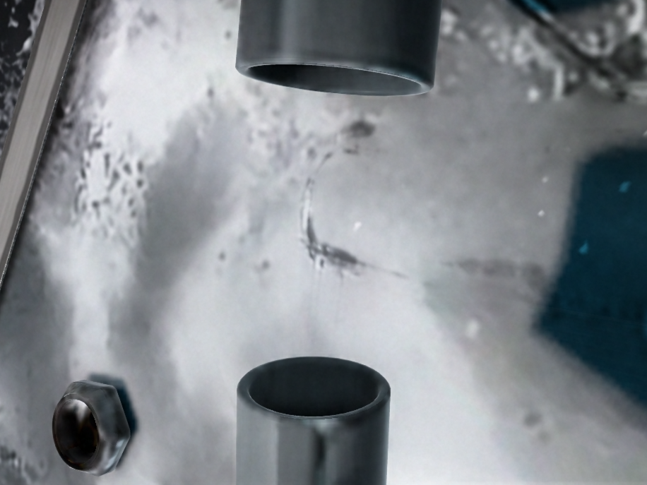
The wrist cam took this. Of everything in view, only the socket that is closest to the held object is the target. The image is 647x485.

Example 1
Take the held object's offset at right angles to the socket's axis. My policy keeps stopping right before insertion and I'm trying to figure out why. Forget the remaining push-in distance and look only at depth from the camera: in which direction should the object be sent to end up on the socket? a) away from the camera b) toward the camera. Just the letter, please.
a
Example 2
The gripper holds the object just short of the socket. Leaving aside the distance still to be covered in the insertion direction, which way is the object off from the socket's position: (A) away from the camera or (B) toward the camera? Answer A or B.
B
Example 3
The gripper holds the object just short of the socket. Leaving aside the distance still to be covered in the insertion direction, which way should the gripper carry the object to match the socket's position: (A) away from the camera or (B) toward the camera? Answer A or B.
A
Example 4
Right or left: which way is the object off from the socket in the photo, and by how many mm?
Right, 1.2 mm
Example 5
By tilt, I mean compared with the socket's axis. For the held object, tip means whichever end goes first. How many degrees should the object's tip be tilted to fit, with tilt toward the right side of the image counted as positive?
4°
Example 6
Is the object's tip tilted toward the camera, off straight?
Yes.
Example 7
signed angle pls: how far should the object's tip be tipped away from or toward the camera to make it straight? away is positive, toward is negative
+6°
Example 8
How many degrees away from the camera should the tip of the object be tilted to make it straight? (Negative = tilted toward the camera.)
6°
